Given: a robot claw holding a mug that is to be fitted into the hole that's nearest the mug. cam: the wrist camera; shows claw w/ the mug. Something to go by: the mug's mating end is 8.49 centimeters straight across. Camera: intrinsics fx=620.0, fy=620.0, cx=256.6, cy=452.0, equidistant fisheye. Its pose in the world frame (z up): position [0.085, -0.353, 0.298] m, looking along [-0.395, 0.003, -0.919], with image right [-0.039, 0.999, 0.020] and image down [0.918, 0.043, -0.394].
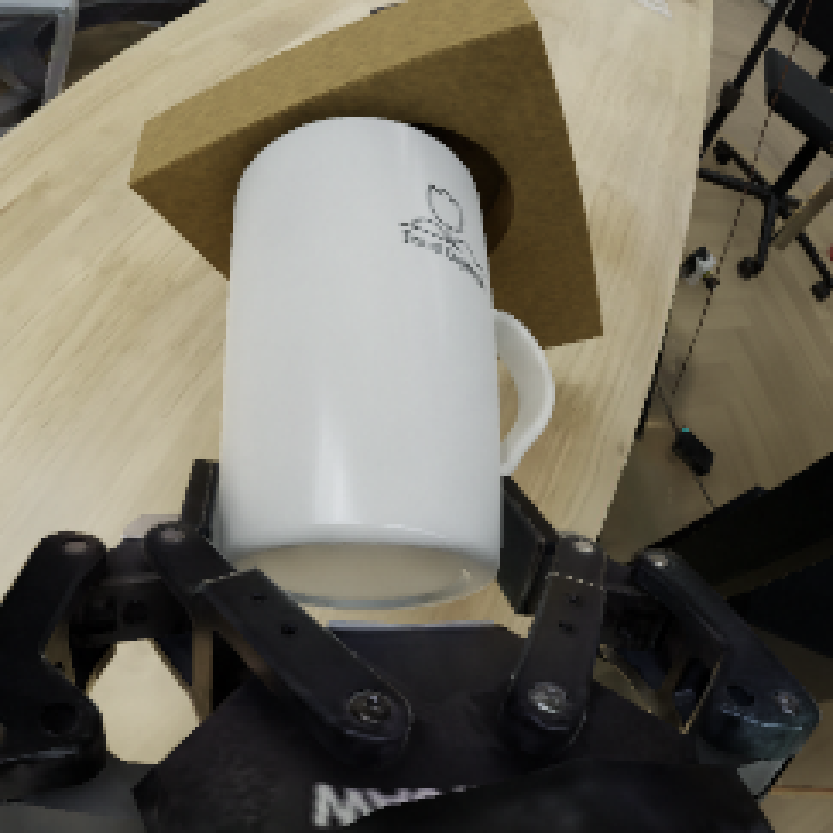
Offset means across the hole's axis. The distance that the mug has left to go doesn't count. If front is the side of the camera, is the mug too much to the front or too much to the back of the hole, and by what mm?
Too much to the front, 9.6 mm.
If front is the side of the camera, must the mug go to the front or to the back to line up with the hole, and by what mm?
To the back, 9.6 mm.
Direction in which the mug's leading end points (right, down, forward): [0.08, -0.89, 0.45]
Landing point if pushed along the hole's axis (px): (356, 201)
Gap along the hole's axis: 7.3 mm
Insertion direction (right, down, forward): [0.04, -0.92, 0.39]
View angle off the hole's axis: 45 degrees
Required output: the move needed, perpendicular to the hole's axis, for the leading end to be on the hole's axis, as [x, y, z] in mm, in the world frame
[0.0, 15.6, -5.9]
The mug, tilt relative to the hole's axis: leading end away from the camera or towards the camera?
Away
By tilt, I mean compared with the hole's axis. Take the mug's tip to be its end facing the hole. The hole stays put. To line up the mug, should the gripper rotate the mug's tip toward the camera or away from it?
Rotate the tip 4° toward the camera.
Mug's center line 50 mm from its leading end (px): (360, 326)
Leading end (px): (357, 215)
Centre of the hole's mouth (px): (395, 216)
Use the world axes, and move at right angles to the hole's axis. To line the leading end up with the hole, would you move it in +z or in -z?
-z
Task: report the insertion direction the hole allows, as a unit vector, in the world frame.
[-1.00, 0.00, 0.00]
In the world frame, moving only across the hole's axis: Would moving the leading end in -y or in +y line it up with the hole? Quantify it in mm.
+y, 15.6 mm
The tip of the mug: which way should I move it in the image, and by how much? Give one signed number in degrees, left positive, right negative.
2°
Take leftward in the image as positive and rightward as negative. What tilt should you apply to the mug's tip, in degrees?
2°
